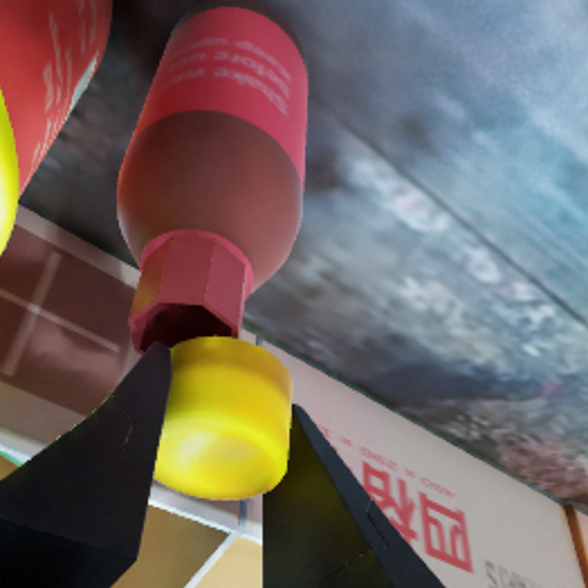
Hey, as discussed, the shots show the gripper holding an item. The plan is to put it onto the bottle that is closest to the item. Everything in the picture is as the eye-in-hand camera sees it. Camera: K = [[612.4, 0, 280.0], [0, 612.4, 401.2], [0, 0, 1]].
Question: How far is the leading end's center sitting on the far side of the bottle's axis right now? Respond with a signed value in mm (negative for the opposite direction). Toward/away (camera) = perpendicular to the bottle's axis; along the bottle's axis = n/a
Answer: +4.3
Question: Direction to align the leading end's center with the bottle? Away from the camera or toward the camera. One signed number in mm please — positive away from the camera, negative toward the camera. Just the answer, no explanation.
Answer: -4.3
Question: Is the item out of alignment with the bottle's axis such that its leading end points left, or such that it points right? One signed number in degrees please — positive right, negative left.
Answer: +1
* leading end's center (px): [225, 377]
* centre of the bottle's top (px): [184, 338]
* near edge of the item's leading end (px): [235, 333]
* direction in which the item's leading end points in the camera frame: [0.07, -0.79, 0.61]
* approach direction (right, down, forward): [0.05, -0.79, 0.61]
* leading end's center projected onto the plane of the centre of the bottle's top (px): [228, 358]
